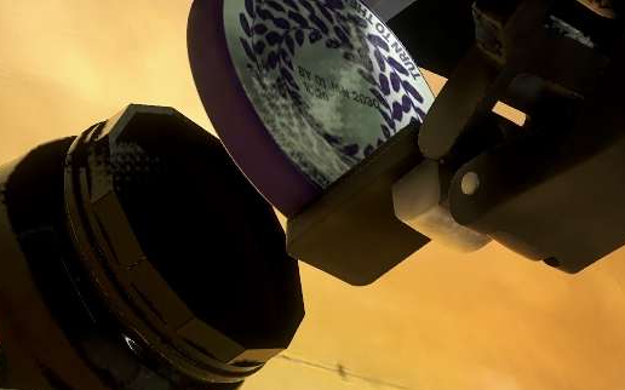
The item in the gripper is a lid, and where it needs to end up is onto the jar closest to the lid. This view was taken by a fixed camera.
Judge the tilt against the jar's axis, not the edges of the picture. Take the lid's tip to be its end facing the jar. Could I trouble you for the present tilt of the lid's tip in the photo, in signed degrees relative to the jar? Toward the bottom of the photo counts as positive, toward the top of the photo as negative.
+2°

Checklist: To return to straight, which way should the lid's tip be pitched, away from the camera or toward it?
The tip should be pitched 5° toward the camera.

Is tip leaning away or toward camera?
away

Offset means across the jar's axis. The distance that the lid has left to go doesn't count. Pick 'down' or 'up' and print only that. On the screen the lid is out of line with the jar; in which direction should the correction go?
down

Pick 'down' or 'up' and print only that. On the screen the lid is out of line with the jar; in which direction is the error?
up

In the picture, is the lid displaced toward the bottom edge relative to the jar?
No

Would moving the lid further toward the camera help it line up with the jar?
No

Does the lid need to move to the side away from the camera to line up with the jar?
Yes

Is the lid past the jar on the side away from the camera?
No
